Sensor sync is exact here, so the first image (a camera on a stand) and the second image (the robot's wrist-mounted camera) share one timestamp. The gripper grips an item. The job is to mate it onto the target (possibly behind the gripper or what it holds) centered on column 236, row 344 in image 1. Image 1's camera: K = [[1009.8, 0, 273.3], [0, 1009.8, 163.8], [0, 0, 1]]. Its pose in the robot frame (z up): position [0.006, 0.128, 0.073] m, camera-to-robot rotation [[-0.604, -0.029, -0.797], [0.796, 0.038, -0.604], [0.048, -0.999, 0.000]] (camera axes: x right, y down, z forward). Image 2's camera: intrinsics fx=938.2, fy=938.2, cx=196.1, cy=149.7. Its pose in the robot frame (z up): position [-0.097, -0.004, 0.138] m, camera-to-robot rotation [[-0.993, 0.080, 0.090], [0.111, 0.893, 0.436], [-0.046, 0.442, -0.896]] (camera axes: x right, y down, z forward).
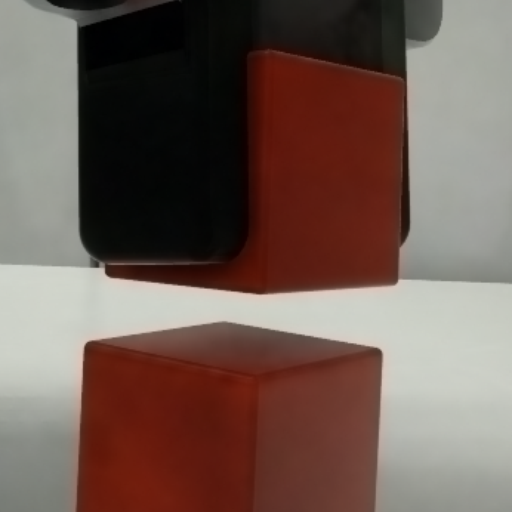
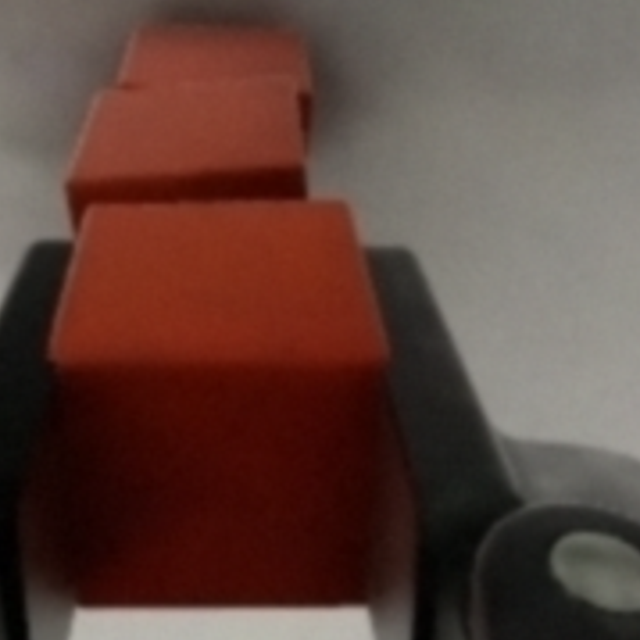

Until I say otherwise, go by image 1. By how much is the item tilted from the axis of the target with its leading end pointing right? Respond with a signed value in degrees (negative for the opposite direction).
1

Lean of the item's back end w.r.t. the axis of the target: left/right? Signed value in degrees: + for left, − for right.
1

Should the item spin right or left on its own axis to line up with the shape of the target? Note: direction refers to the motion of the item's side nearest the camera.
right

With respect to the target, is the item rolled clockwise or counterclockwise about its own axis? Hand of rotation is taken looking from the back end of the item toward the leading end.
clockwise

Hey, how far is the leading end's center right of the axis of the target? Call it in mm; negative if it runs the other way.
1.6

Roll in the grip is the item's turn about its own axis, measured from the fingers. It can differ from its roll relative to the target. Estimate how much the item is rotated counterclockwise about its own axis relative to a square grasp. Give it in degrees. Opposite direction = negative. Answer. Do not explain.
2

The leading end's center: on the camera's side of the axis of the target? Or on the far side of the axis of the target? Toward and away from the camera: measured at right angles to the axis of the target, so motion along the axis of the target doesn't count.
far side

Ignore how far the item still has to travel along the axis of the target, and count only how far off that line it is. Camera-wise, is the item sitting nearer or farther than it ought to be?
farther

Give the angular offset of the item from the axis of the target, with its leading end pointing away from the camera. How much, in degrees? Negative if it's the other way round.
-2
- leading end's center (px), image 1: (252, 282)
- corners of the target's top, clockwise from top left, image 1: (79, 340), (223, 319), (387, 347), (254, 377)
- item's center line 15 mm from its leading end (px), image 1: (257, 157)
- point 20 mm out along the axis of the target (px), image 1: (244, 174)
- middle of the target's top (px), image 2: (196, 276)
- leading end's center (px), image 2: (221, 310)
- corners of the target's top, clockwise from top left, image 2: (60, 182), (307, 163), (320, 362), (99, 375)
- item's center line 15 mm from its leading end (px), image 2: (220, 406)
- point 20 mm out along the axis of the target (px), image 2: (185, 400)
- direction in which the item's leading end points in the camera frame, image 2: [0.03, -0.41, 0.91]
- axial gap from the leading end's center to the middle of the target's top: 7.1 mm
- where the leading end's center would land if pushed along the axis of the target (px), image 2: (222, 271)
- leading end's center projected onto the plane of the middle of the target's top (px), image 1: (249, 340)

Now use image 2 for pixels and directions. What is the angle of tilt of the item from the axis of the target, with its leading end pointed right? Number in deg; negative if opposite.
-1
